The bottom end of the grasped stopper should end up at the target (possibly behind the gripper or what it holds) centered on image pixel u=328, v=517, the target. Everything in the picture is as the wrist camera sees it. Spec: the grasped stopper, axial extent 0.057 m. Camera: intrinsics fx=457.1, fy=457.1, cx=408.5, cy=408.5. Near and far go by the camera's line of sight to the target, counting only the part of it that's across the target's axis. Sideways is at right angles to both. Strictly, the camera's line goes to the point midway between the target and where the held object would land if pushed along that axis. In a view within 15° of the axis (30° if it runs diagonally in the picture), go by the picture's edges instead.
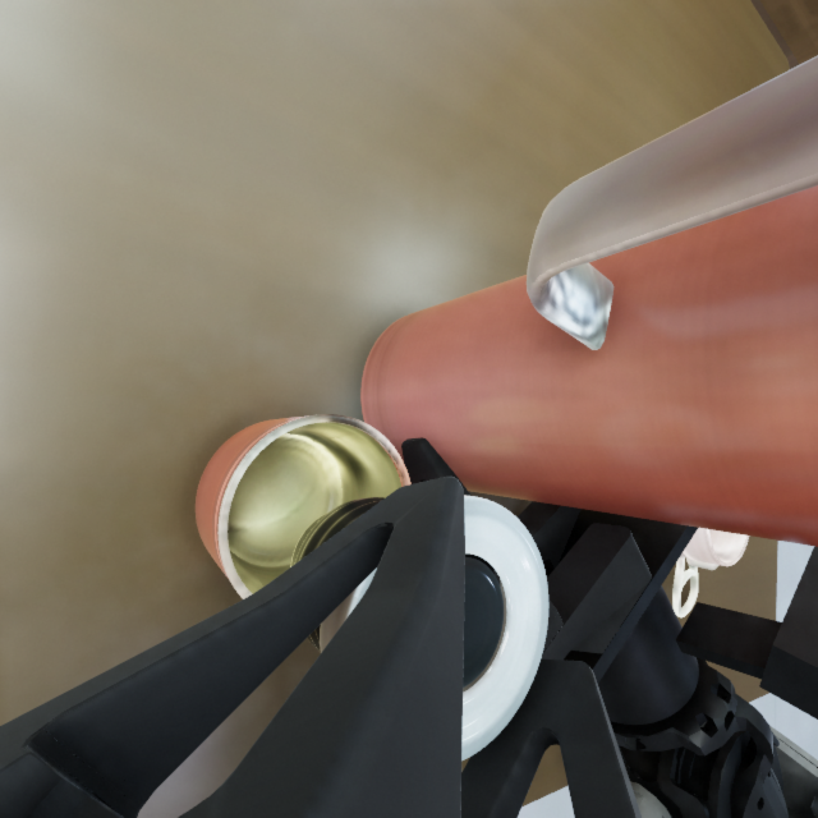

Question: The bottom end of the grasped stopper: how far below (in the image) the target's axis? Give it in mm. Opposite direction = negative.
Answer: 10

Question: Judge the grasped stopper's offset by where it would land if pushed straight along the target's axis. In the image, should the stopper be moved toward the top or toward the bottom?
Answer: Top

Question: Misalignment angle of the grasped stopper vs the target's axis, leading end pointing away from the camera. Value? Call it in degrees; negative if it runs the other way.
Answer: 1

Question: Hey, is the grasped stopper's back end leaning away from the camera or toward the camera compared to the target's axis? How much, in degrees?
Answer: Toward, 1°

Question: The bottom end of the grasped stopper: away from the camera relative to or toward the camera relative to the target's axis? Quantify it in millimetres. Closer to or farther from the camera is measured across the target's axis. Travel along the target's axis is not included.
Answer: Away, 8 mm

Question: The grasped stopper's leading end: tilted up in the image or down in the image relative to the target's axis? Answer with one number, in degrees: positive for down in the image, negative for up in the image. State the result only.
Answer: 1
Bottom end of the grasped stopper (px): [341, 561]
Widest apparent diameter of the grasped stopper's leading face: 114 px
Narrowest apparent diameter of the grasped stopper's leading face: 93 px
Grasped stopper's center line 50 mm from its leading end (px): [444, 616]
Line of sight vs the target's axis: 26°
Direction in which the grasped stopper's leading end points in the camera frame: [-0.55, 0.05, 0.83]
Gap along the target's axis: 5 mm
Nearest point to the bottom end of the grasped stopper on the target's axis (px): [335, 520]
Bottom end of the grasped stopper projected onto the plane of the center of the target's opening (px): [334, 557]
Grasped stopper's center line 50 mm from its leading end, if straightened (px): [445, 620]
